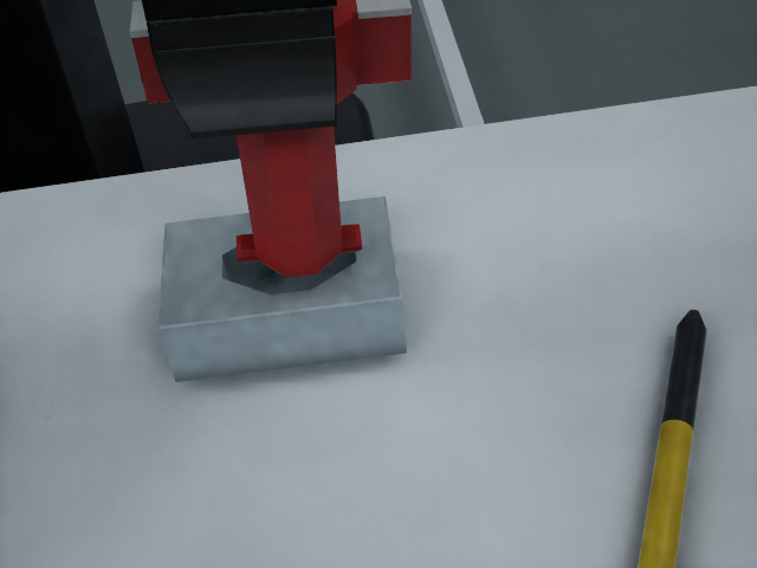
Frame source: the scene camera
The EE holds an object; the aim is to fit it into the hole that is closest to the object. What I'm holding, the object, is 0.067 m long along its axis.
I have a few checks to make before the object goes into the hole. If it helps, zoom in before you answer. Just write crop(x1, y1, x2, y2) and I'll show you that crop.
crop(180, 90, 450, 360)
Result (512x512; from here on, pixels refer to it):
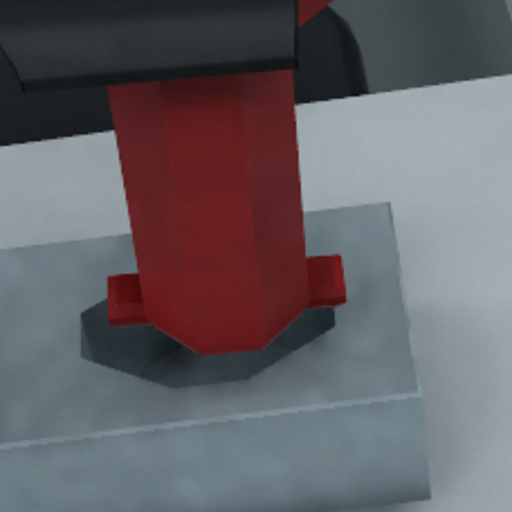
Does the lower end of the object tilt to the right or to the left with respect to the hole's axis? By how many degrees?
left, 2°
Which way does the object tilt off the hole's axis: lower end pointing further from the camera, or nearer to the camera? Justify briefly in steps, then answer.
Lower end at (227, 301)
30 mm back along its center line: (206, 119)
If it were straight, that would be at (194, 110)
The difference has a component of 10.3 px nearer to the camera
At about 5.43 px/mm, that's 10.3 / 5.43 = 1.9 mm
Its top leans asin(1.9 / 30) = 4° that way, so its lower end points further from the camera
Answer: further
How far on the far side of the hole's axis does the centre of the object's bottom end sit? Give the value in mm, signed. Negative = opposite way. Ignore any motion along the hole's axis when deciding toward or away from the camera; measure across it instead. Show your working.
Lower end at (227, 301), hole at (206, 319)
Gap along the axis ≈ 4.3 mm
Pushed straight in, it lands at (232, 326)
Its miss has a component of 11.2 px nearer to the camera
Scale that way ≈ 5.46 px/mm
Offset = 11.2 / 5.46 = 2.1 mm
Answer: -2.1
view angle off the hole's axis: 47°
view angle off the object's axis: 44°
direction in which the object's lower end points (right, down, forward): [0.02, 0.66, 0.75]
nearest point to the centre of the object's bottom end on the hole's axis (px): (202, 294)
